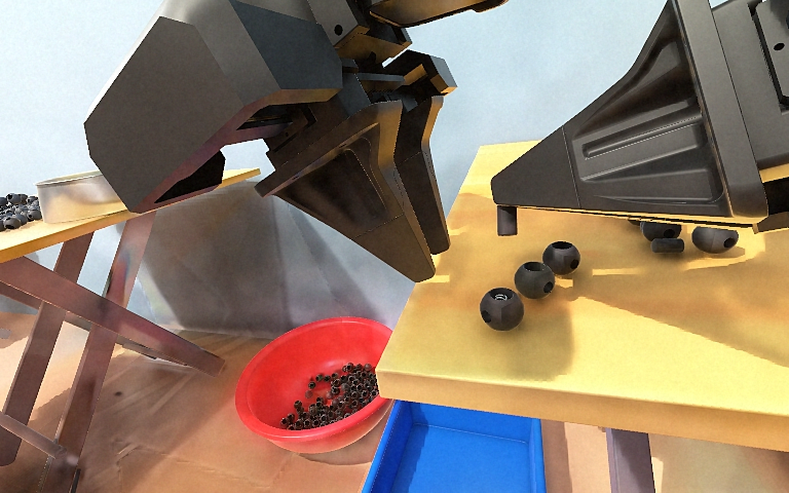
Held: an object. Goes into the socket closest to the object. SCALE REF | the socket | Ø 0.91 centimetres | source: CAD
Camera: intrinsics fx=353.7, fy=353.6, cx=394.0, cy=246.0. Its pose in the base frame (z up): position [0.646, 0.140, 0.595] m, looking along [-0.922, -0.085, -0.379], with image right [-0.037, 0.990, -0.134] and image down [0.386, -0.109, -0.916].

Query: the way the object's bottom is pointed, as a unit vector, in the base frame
[0.41, -0.08, -0.91]

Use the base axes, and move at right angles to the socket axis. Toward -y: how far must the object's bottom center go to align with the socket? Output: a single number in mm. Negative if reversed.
4.6

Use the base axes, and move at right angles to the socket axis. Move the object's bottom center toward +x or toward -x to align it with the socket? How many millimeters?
+x, 7.3 mm

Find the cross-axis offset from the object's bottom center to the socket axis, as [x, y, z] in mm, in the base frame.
[7.3, -4.6, 0.0]

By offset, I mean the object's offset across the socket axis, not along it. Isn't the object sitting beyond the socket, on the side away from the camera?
Yes

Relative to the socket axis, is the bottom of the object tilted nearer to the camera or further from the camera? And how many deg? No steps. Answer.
nearer, 25°

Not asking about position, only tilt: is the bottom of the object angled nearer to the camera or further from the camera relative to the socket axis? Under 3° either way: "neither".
nearer

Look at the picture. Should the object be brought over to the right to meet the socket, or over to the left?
left

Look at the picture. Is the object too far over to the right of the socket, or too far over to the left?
right

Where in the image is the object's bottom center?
(507, 235)

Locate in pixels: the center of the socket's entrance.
(501, 293)

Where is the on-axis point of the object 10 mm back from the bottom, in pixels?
(506, 210)

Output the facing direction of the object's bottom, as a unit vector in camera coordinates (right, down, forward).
[0.02, 1.00, -0.03]

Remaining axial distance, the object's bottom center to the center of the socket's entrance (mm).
22.5 mm

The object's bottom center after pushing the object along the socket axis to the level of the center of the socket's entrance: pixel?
(508, 284)
